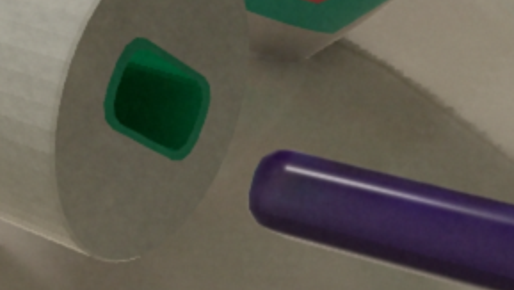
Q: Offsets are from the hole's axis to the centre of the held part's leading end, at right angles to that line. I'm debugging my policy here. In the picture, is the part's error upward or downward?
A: Downward
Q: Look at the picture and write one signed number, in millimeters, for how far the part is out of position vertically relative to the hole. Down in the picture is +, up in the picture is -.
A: +8 mm
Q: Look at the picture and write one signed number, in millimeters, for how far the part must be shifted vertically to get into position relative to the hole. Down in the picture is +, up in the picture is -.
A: -8 mm
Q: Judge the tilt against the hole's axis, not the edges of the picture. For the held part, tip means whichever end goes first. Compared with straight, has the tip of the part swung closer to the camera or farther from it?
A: closer
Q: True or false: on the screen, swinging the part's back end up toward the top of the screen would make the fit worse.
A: True
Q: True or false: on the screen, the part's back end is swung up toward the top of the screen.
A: True
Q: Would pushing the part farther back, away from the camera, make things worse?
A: No
